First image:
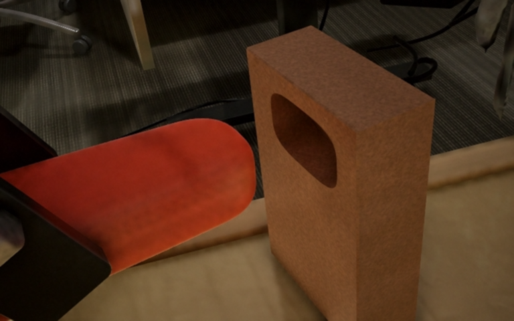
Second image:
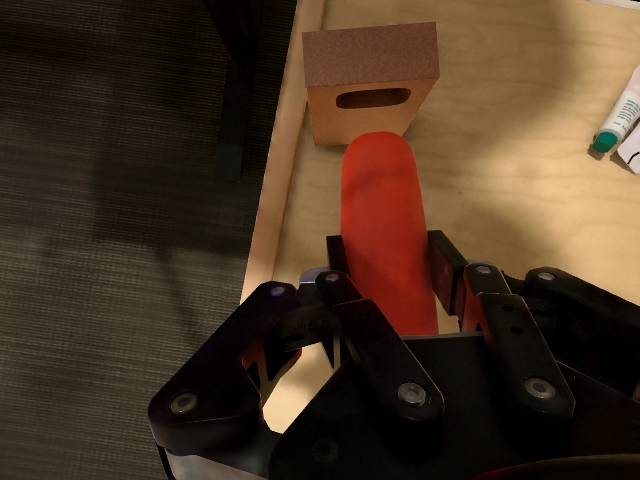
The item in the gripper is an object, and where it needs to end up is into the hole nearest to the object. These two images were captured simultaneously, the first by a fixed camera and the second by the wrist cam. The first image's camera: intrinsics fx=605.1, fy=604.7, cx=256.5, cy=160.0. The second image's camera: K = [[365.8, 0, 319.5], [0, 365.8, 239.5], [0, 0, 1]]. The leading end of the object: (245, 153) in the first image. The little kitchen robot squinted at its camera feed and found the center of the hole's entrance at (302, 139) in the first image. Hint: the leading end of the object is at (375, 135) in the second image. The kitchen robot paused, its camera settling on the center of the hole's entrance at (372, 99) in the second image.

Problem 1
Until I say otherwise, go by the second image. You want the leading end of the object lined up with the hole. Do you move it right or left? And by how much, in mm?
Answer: 0 mm
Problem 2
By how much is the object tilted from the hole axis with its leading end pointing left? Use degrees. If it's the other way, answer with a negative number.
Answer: 0
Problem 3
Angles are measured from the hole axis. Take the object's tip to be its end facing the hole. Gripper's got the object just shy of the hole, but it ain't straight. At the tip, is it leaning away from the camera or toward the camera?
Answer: Away
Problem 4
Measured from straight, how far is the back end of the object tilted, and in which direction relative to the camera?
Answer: 3°, toward the camera
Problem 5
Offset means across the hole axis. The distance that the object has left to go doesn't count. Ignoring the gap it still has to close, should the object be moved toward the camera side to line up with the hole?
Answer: No
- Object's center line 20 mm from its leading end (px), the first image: (180, 177)
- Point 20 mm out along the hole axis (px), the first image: (242, 164)
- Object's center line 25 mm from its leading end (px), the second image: (379, 187)
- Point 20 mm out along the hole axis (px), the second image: (375, 140)
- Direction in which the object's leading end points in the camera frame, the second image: [-0.06, -1.00, 0.08]
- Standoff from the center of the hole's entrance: 18 mm
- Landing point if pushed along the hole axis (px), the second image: (372, 96)
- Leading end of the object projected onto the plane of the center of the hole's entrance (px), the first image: (300, 131)
